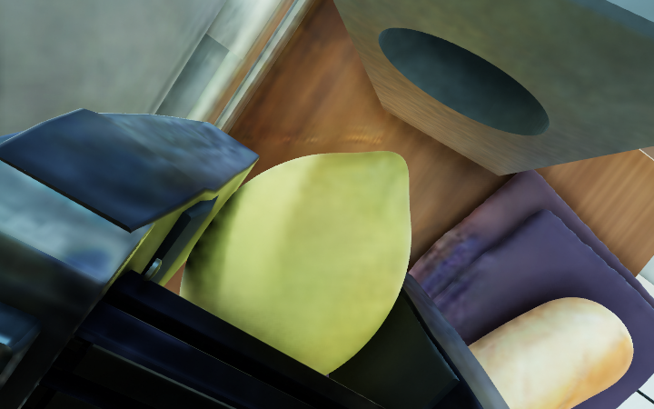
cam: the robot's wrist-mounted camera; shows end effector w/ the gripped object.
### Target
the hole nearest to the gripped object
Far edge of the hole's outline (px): [445, 105]
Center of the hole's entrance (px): [458, 87]
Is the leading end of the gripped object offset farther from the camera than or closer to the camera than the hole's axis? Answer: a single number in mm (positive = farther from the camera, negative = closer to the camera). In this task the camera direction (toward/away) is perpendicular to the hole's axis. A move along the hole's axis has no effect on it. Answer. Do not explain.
2.0
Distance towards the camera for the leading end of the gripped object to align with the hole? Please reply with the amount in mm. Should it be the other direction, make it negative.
2.0
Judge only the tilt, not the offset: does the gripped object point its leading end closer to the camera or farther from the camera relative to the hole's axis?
Closer
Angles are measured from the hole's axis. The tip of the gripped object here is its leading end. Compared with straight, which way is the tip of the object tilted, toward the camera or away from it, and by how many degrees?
Toward the camera, 6°
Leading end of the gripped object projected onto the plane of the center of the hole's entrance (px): [446, 84]
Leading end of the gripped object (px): [401, 156]
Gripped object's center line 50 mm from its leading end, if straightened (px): [271, 366]
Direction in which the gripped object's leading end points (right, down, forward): [0.66, -0.72, -0.23]
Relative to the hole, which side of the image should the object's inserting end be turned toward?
Left
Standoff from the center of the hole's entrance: 15.7 mm
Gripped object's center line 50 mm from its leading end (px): [246, 323]
